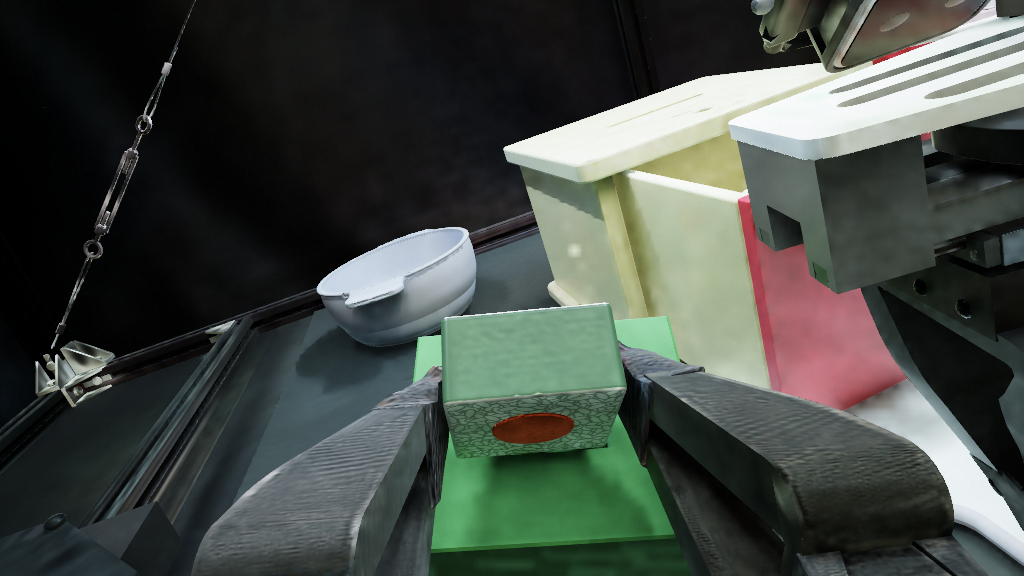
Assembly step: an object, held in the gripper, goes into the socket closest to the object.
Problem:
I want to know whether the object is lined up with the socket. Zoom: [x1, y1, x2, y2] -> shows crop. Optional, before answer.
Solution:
[380, 240, 650, 510]
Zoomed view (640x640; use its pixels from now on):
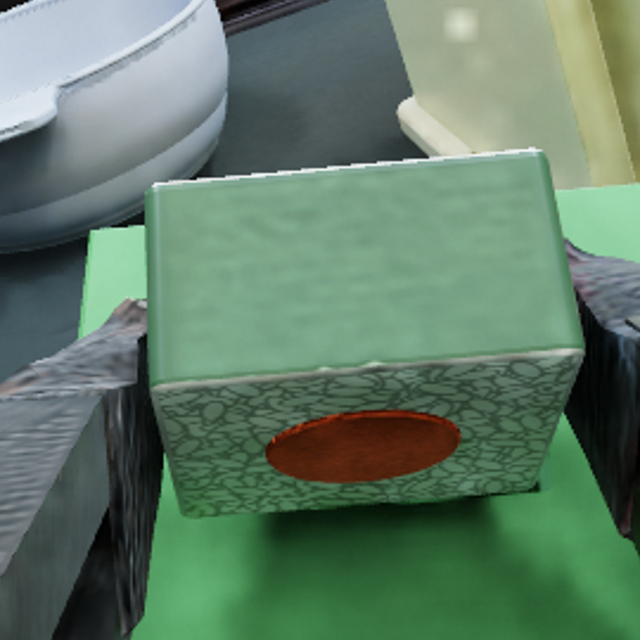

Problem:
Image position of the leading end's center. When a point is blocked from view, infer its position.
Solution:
(349, 409)

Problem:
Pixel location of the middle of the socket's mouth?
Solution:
(374, 414)

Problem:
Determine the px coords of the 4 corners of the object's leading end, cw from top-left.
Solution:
(174, 332), (504, 303), (535, 491), (181, 523)

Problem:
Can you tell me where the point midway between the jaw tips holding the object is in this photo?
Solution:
(343, 302)

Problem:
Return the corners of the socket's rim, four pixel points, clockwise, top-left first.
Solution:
(212, 344), (529, 319), (555, 493), (206, 517)

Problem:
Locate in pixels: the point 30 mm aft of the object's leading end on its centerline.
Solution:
(349, 294)

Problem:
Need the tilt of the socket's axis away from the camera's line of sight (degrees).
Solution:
31°

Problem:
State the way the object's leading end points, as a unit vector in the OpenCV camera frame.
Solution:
[0.02, 0.52, 0.85]

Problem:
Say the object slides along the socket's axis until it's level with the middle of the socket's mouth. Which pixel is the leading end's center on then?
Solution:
(356, 452)

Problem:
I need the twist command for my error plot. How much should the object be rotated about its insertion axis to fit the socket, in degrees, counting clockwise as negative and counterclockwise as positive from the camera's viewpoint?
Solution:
-3°

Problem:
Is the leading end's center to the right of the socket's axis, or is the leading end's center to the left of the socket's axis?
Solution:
Left

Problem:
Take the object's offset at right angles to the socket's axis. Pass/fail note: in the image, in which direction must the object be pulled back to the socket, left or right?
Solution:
Right

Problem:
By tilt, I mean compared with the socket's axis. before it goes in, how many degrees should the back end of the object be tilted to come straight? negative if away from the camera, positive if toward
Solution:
-12°

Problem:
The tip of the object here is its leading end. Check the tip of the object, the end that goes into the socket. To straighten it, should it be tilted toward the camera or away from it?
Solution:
Toward the camera

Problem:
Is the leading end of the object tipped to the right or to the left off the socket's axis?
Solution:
Left

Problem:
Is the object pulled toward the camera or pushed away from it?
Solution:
pulled

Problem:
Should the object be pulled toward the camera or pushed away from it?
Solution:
pushed

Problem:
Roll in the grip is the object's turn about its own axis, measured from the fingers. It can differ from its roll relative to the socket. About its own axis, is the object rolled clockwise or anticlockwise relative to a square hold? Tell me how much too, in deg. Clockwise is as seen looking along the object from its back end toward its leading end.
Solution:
Clockwise, 1°
